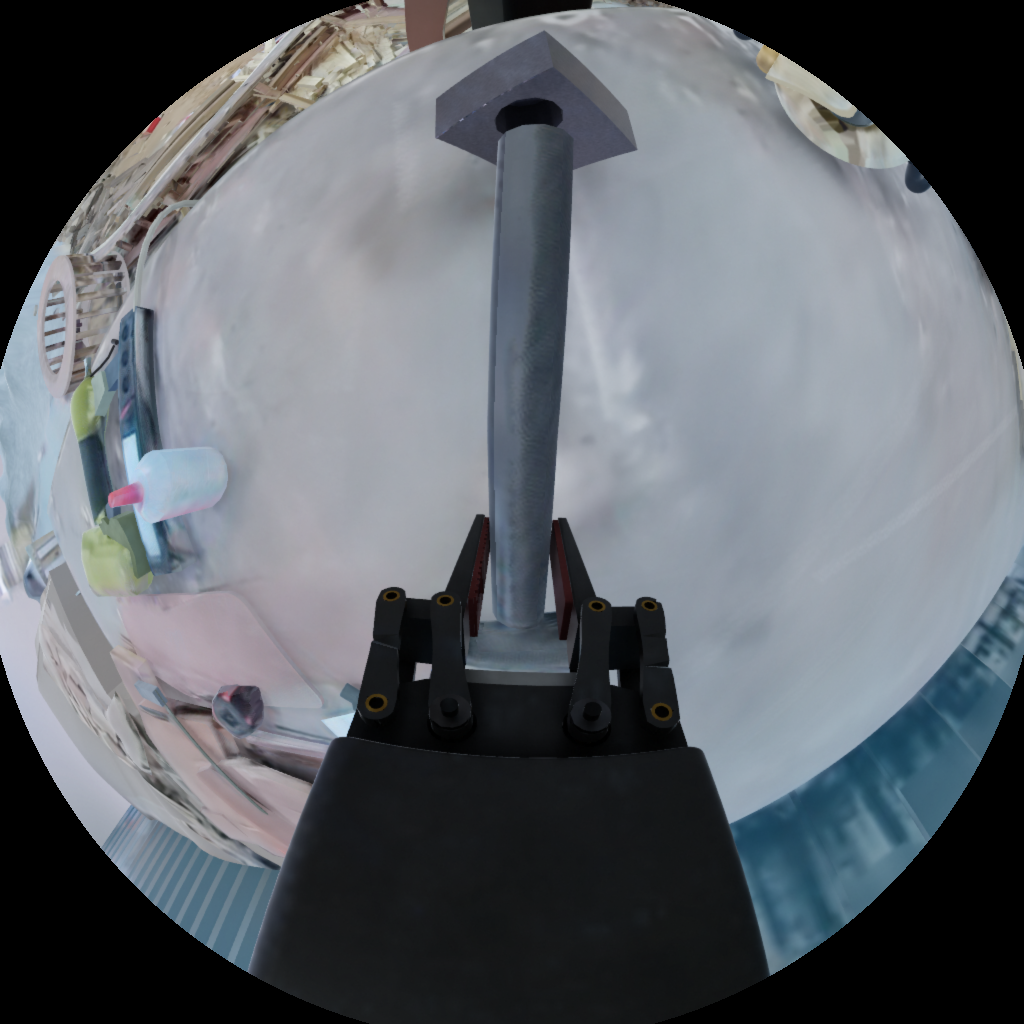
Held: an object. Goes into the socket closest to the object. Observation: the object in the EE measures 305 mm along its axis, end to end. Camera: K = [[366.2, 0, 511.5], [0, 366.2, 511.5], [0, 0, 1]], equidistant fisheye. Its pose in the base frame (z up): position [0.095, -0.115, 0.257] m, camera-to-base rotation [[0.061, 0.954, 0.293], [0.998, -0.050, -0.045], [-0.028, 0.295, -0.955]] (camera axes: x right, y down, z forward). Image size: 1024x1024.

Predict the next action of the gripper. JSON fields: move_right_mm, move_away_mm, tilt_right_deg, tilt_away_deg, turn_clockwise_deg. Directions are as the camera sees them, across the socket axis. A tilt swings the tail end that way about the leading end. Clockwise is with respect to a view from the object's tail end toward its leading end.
{"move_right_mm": -2.1, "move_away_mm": 19.1, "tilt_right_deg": 6, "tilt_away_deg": -6, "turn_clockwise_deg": 0}
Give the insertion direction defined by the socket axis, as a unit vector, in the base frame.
[-1.00, 0.00, 0.00]
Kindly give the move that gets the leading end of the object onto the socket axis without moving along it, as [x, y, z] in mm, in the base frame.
[0.0, -0.4, -19.2]
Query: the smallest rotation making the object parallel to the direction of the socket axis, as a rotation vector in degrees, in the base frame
[0, -7, 6]
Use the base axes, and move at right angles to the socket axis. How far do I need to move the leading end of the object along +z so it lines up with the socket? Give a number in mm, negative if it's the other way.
-19.2
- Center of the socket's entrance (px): x=528, y=119
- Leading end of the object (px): x=535, y=142
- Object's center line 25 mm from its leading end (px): x=534, y=181
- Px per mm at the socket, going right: 1.8
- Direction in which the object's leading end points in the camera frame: [0.03, -0.91, -0.41]
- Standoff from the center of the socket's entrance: 37.3 mm
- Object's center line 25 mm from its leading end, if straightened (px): x=540, y=179
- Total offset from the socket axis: 19.2 mm
